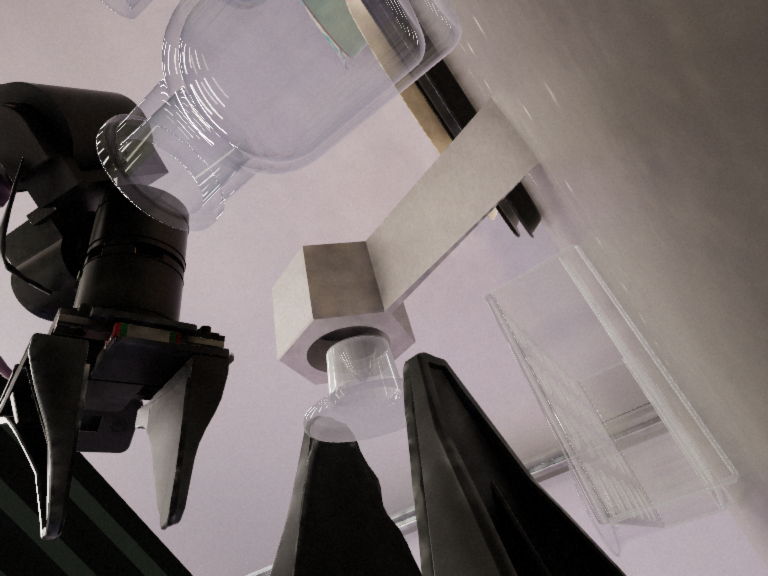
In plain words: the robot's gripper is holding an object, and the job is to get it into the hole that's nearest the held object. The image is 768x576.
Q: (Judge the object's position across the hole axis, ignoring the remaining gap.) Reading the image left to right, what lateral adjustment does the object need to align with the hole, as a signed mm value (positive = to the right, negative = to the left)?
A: -3 mm
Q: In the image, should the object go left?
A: Yes
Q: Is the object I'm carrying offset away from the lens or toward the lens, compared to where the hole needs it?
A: It's offset toward the lens.
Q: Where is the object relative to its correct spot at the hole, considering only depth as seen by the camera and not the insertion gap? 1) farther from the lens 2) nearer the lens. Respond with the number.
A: 2
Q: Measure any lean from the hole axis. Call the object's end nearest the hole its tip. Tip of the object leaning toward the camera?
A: Yes
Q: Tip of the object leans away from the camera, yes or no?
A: No
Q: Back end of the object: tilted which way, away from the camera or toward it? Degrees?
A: Away from the camera, 5°
